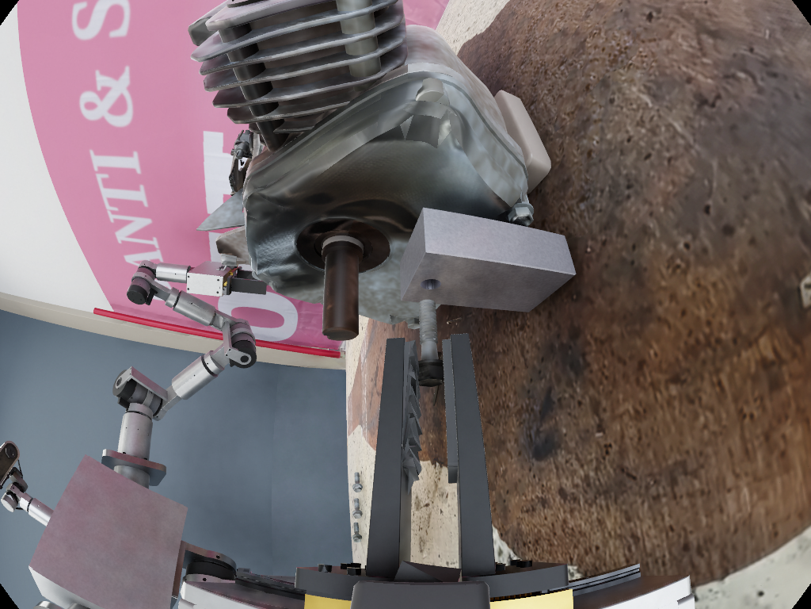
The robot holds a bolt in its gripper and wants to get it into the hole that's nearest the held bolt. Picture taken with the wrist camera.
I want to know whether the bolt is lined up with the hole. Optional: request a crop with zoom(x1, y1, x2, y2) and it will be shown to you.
zoom(370, 260, 490, 380)
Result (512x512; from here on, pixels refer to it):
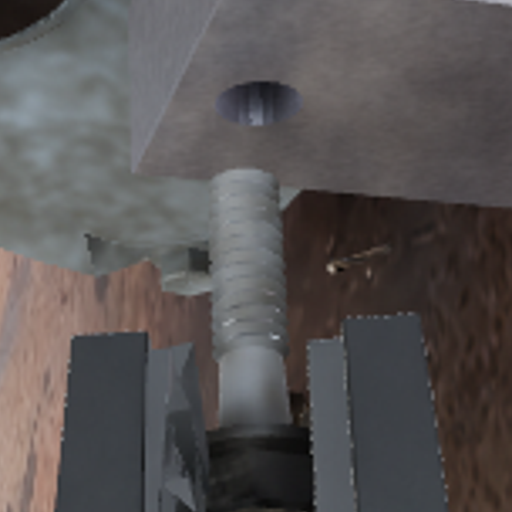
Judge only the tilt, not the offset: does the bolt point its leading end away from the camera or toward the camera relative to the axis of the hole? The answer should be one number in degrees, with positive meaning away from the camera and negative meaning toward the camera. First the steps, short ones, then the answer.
If it were straight, the bolt would be seen about 64° from end-on
It's seen about 58° from end-on
Its rear end leans 64 - 58 = 6° toward the camera, so its leading end points away from the camera
Final answer: 6
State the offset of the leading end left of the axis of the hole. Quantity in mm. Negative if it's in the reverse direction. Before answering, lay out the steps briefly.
Leading end at [243, 188], hole at [258, 103]
Gap along the axis ≈ 7.9 mm
Pushed straight in, it lands at [240, 122]
Its miss has a component of 19.4 px left
Scale that way ≈ 9.31 px/mm
Offset = 19.4 / 9.31 = 2.1 mm
Final answer: 2.1
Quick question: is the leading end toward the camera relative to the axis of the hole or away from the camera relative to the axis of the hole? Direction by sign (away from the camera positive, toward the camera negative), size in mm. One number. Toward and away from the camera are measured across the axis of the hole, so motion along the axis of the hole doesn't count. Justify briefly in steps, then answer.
Leading end at [243, 188], hole at [258, 103]
Gap along the axis ≈ 7.9 mm
Pushed straight in, it lands at [240, 122]
Its miss has a component of 17.3 px away from the camera
Scale that way ≈ 4.47 px/mm
Offset = 17.3 / 4.47 = 3.9 mm
Final answer: 3.9
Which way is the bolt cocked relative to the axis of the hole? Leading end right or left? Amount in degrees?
0 degrees
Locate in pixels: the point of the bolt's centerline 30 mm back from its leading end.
[255, 454]
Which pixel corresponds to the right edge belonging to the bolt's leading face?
[280, 186]
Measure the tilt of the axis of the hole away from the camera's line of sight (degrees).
61 degrees
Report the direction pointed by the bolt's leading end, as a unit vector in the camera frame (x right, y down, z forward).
[-0.01, -0.85, 0.53]
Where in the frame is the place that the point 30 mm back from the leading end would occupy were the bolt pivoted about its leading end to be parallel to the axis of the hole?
[256, 465]
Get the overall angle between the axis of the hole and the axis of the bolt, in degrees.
6 degrees
